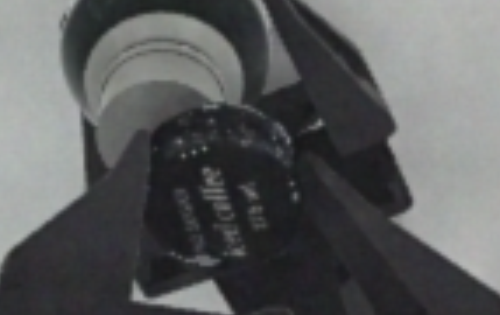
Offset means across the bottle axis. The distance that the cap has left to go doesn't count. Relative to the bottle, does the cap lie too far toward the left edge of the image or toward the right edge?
It lies too far toward the right edge.
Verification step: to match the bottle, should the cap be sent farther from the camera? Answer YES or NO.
NO
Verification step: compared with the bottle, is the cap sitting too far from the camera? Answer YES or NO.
YES
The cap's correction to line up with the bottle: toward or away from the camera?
Toward
